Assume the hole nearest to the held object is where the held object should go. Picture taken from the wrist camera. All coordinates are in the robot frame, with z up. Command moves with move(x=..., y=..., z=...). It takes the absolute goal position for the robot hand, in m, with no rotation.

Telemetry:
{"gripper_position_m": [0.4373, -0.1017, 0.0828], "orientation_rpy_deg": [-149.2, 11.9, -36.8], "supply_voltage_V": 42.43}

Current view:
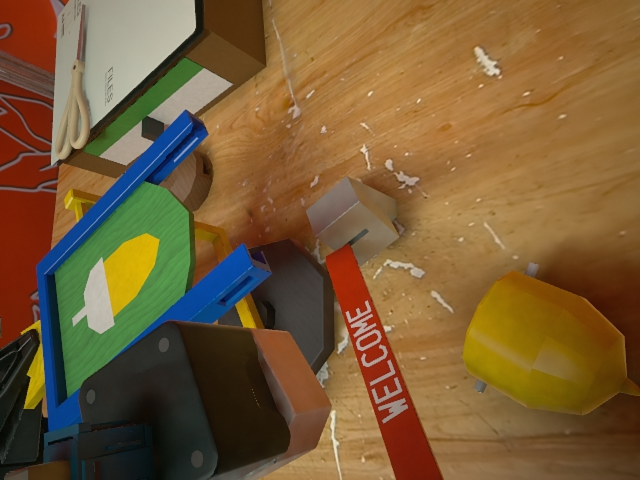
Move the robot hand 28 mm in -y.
move(x=0.4373, y=-0.1297, z=0.0828)
